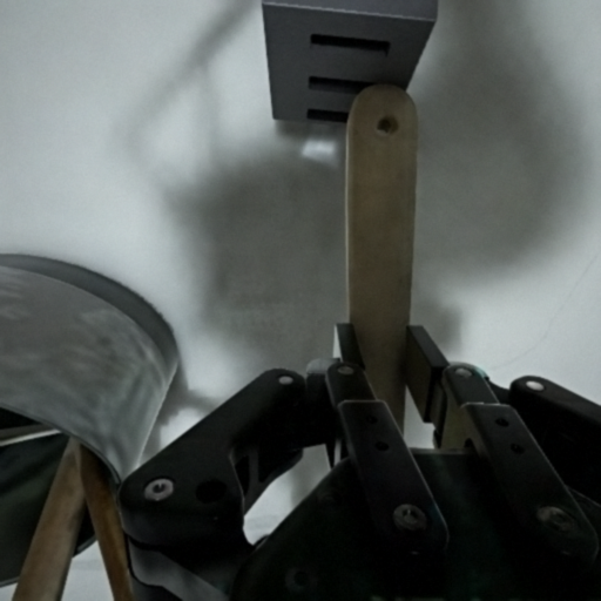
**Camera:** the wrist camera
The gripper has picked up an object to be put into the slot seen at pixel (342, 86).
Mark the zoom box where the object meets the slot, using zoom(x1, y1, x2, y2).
zoom(220, 40, 540, 360)
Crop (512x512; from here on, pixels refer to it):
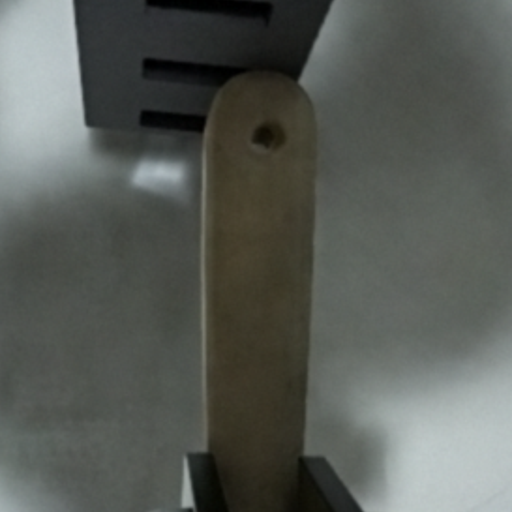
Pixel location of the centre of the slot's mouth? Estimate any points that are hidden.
(196, 74)
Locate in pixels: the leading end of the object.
(260, 77)
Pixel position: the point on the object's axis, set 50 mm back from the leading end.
(257, 264)
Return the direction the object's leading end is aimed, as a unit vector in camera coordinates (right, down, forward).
[0.03, -1.00, 0.05]
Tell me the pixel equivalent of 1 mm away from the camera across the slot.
2.4
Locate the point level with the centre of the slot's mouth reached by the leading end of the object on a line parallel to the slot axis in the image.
(261, 73)
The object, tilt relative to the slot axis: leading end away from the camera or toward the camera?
Toward
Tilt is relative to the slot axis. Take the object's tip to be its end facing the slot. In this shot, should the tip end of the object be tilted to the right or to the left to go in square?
It should be tilted to the right.
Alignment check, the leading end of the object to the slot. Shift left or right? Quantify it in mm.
Left, 17 mm
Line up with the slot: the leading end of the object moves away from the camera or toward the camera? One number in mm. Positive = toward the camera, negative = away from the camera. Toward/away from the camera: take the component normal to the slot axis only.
-1
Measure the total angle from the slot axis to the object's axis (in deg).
6°
